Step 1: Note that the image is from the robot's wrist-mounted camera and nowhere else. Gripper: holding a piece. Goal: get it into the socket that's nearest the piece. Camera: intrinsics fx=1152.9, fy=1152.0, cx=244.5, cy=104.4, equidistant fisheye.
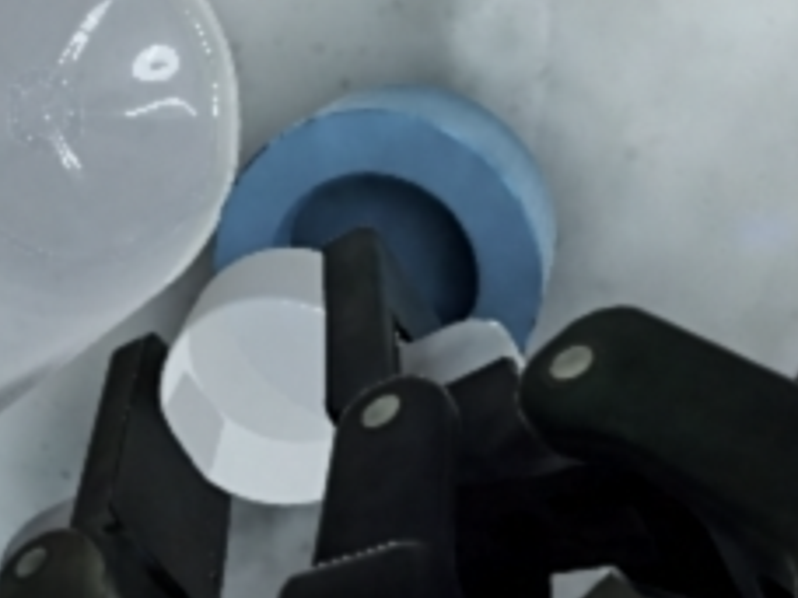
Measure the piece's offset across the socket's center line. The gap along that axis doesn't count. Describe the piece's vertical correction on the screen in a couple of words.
Move it up
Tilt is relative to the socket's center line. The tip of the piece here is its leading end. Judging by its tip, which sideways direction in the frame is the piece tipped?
Left
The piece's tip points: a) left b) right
a
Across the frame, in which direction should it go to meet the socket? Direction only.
right
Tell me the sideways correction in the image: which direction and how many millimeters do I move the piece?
Right, 8.6 mm
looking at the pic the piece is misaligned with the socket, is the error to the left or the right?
to the left
